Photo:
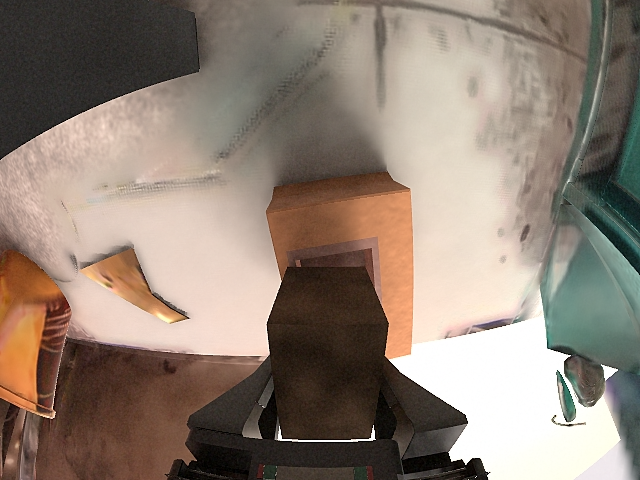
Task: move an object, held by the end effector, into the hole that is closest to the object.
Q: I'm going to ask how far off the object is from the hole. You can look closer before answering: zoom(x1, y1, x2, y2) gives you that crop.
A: zoom(200, 220, 440, 460)
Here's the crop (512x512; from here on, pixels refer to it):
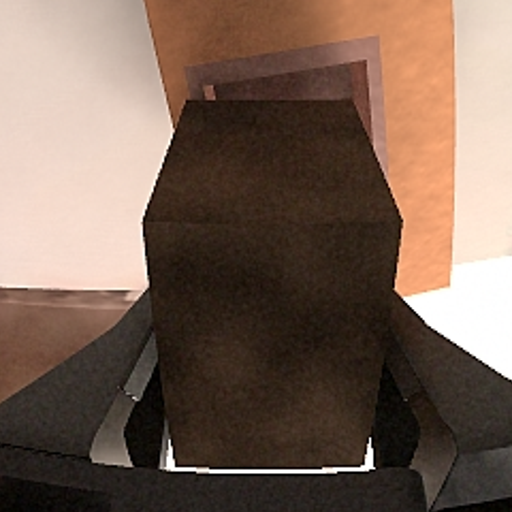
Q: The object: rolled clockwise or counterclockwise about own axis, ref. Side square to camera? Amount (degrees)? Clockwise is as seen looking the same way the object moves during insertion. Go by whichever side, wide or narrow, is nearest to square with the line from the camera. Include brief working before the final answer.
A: Across its leading end, its midline runs from x=192, y=214 to x=345, y=214
Square to the camera, that would run from x=192, y=215 to x=345, y=213
So it's rolled about 1° clockwise
So: Clockwise, 1 degree
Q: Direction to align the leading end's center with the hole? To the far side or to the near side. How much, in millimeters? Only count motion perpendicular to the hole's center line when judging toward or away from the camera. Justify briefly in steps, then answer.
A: Leading end at x=269, y=215, hole at x=300, y=181
Gap along the axis ≈ 10.2 mm
Pushed straight in, it lands at x=266, y=197
Its miss has a component of 9.7 px to the far side
Scale that way ≈ 2.41 px/mm
Offset = 9.7 / 2.41 = 4.0 mm
So: Near side, 4.0 mm
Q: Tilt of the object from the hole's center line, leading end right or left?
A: Right
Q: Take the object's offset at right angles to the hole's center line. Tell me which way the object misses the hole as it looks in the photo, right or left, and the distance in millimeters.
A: Left, 12.2 millimeters
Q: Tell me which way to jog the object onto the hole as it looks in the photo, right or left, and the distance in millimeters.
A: Right, 12.2 millimeters
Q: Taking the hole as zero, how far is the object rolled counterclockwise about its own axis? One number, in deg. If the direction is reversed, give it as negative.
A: -9
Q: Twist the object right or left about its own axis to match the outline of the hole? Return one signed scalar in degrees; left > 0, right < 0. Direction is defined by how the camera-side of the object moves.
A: 9
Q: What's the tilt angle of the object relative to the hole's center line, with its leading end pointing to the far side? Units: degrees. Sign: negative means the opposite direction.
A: 7
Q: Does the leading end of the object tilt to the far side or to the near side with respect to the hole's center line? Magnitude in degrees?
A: Far side, 7 degrees
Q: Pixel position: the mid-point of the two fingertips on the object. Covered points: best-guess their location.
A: x=269, y=293
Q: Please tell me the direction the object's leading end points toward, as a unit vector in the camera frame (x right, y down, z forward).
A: [0.01, -0.24, 0.97]
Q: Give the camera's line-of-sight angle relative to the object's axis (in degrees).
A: 31 degrees
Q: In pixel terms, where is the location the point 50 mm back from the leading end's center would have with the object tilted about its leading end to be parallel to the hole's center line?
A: x=283, y=329
